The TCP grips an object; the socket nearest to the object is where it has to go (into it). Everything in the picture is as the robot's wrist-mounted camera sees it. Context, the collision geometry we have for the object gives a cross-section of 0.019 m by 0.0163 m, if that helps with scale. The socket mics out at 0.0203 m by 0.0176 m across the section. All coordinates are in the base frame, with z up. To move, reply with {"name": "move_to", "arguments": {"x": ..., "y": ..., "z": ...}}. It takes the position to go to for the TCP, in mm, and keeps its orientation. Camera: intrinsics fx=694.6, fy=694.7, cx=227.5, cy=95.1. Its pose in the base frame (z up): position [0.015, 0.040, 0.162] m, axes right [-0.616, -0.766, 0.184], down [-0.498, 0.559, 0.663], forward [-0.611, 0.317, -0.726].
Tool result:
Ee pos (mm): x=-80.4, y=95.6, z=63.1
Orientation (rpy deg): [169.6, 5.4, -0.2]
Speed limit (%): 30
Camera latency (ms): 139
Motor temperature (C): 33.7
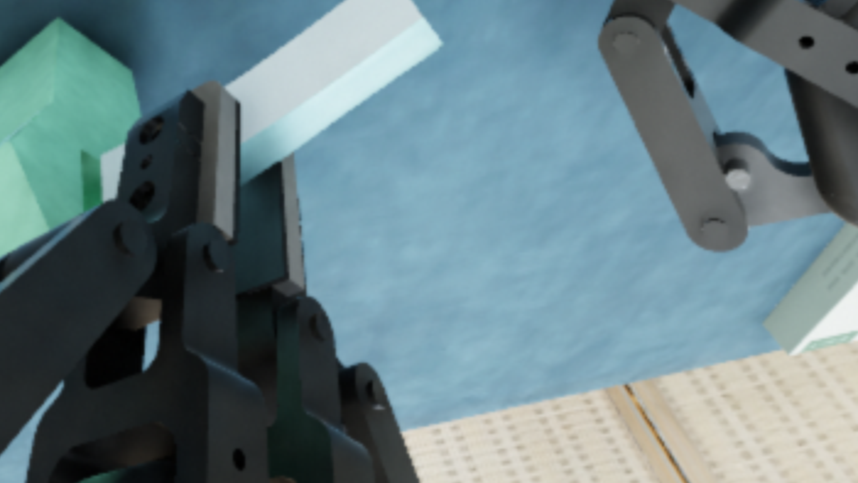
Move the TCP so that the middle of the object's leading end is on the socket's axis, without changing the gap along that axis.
{"name": "move_to", "arguments": {"x": -79.3, "y": 95.6, "z": 59.4}}
